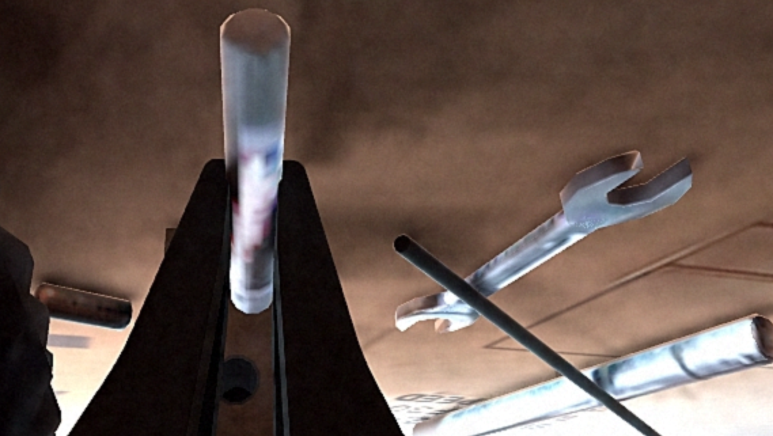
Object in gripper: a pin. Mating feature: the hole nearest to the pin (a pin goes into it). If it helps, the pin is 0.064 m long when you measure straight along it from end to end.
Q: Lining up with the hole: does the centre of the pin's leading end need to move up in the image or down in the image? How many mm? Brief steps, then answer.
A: Leading end at (252, 295), hole at (236, 379)
Gap along the axis ≈ 25.4 mm
Pushed straight in, it lands at (250, 333)
Its miss has a component of 46.1 px up in the image
Scale that way ≈ 5.27 px/mm
Offset = 46.1 / 5.27 = 8.7 mm
So: Down, 8.7 mm

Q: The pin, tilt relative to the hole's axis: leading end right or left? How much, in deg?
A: Right, 1°

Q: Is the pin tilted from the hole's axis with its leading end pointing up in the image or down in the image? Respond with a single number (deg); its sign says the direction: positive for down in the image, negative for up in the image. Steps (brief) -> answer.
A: Leading end at (252, 295)
50 mm back along its center line: (254, 111)
If it were straight, that would be at (259, 159)
The difference has a component of 49.6 px up in the image
At about 7.55 px/mm, that's 49.6 / 7.55 = 6.6 mm
Its rear end leans asin(6.6 / 50) = 8° that way, so its leading end points down in the image
So: 8
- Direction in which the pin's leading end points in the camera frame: [-0.08, 0.65, 0.75]
